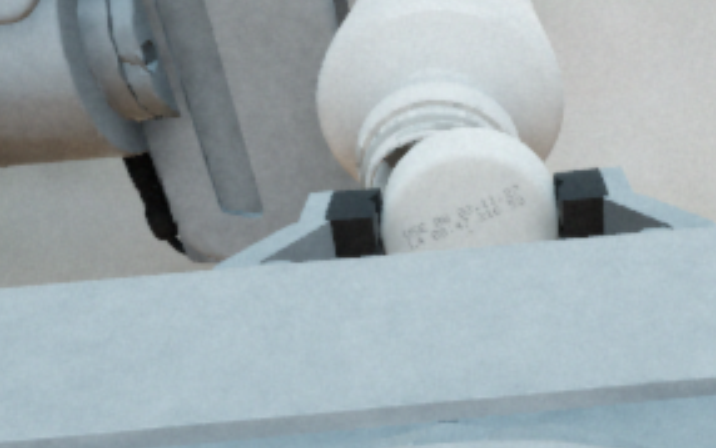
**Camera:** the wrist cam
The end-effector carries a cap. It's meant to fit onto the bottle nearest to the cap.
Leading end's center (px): [470, 207]
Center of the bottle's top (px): [437, 194]
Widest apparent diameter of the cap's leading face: 172 px
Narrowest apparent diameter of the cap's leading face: 155 px
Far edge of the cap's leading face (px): [468, 282]
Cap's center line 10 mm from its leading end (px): [470, 227]
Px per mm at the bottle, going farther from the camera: 3.5
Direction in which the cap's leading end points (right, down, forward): [-0.05, -0.37, 0.93]
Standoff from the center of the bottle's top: 6.0 mm
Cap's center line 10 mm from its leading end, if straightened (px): [470, 235]

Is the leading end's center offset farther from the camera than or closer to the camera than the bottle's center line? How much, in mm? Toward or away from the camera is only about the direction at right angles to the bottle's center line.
Closer, 0.9 mm

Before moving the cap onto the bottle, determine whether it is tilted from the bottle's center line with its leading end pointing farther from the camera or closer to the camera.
Farther

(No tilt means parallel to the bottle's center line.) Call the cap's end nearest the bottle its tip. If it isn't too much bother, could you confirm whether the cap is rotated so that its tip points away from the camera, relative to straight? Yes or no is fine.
Yes
